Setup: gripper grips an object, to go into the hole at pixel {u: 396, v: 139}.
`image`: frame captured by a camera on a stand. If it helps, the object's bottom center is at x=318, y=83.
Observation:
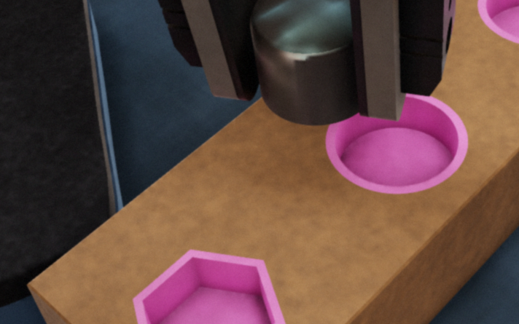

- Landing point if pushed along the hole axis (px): x=328, y=190

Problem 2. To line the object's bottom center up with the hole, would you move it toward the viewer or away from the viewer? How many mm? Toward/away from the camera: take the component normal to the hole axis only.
14.2 mm away

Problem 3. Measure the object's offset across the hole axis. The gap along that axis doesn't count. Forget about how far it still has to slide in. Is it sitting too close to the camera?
Yes
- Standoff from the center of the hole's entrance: 32.2 mm
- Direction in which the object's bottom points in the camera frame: [0.11, 0.69, 0.71]
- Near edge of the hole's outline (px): x=399, y=186

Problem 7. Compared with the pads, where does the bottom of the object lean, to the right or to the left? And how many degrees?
0.1 deg left
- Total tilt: 0.6 deg
